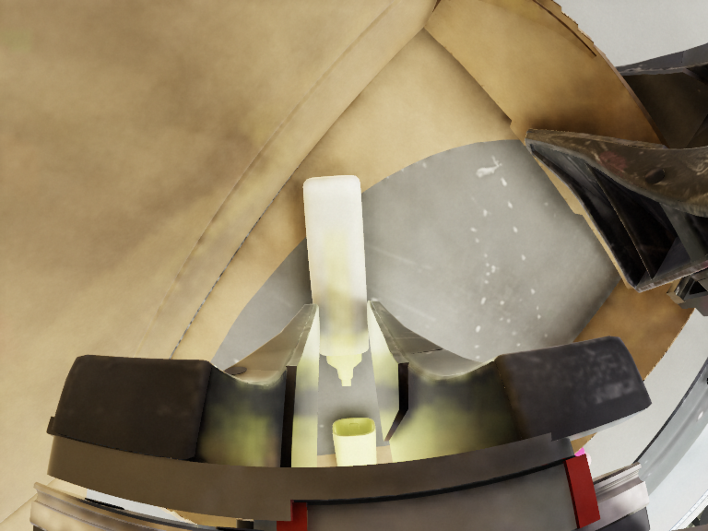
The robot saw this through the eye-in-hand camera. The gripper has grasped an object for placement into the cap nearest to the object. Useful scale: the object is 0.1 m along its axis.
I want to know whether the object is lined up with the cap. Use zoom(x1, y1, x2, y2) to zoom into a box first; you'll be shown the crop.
zoom(280, 310, 450, 480)
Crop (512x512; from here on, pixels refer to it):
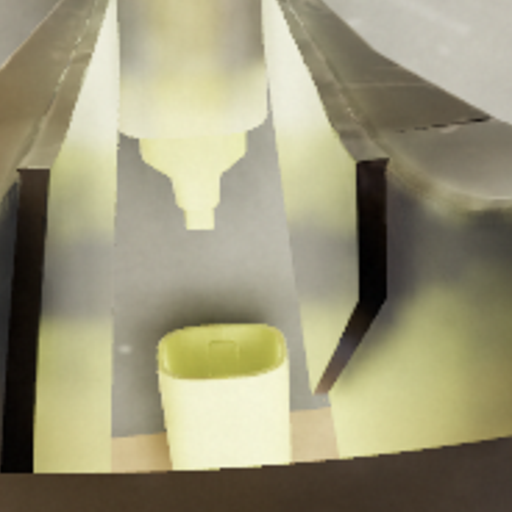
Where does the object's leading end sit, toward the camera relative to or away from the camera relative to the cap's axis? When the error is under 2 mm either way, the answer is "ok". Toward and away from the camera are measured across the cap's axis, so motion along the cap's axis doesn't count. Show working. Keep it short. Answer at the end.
Leading end at [200, 227], cap at [221, 351]
Gap along the axis ≈ 30.8 mm
Pushed straight in, it lands at [213, 362]
Its miss has a component of 10.1 px toward the camera
Scale that way ≈ 3.55 px/mm
Offset = 10.1 / 3.55 = 2.8 mm
=> toward
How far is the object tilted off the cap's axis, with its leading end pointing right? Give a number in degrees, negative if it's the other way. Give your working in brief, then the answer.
Leading end at [200, 227]
30 mm back along its center line: [187, 71]
If it were straight, that would be at [185, 67]
The difference has a component of 1.7 px right
At about 6.59 px/mm, that's 1.7 / 6.59 = 0.3 mm
Its back end leans asin(0.3 / 30) = 1° that way, so its leading end points left
=> -1
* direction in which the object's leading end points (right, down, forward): [0.05, 0.95, 0.31]
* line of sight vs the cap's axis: 48 deg
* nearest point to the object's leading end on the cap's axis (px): [209, 216]
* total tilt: 3 deg
